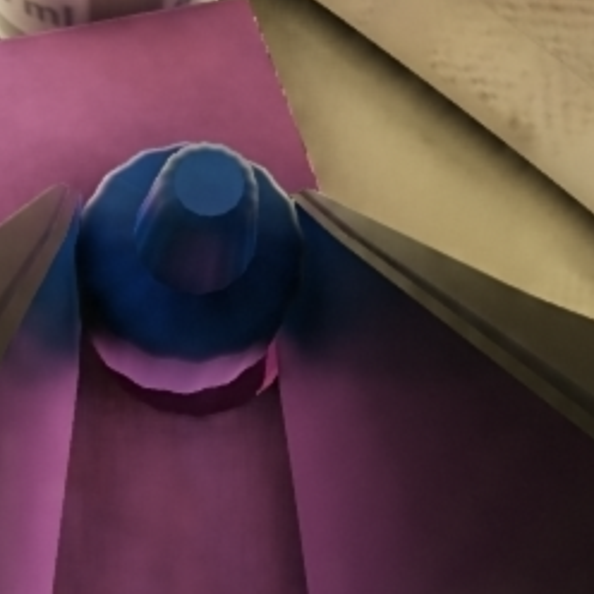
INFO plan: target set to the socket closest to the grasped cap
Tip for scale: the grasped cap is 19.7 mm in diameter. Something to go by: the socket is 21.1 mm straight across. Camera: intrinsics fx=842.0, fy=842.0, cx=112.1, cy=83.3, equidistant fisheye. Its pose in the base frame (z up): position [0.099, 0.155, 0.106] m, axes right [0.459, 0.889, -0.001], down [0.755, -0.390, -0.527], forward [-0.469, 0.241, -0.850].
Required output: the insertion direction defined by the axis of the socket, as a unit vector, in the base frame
[0.00, 0.00, -1.00]
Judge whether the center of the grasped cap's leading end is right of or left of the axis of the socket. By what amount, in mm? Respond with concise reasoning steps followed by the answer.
Lower end at (181, 288), socket at (193, 316)
Gap along the axis ≈ 8.8 mm
Pushed straight in, it lands at (174, 314)
Its miss has a component of 19.0 px left
Scale that way ≈ 9.63 px/mm
Offset = 19.0 / 9.63 = 2.0 mm
Answer: 2.0 mm left
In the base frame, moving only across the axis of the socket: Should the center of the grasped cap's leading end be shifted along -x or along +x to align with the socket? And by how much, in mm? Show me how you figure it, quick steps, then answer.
Move right ≈ 2.0 mm, along [0.70, 0.72, 0.00]
Move farther from the camera ≈ 0.3 mm, along [-0.72, 0.70, 0.00]
x: 2.0 × 0.7 + 0.3 × -0.72 = 1.2 mm
Answer: 1.2 mm +x
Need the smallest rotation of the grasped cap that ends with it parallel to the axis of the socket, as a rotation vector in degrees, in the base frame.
[-3, -3, 0]
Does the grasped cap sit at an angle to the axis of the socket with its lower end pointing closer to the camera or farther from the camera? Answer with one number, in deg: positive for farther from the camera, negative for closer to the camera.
4
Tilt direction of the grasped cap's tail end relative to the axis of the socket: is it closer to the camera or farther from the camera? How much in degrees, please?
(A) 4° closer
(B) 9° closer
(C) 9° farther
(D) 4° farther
A
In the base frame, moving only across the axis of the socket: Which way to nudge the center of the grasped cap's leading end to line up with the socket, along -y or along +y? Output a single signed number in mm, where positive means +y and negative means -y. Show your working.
Move right ≈ 2.0 mm, along [0.70, 0.72, 0.00]
Move farther from the camera ≈ 0.3 mm, along [-0.72, 0.70, 0.00]
y: 2.0 × 0.72 + 0.3 × 0.7 = 1.6 mm
Answer: 1.6
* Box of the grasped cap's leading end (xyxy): [73, 188, 286, 393]
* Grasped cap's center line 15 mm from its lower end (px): (193, 242)
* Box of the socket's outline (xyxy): [89, 221, 295, 417]
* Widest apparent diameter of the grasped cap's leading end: 213 px
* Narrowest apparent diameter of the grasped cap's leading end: 201 px
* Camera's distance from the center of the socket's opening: 8.8 cm
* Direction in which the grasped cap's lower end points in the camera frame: [0.01, 0.46, 0.89]
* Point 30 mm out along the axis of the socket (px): (230, 199)
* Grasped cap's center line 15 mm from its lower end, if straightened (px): (195, 228)
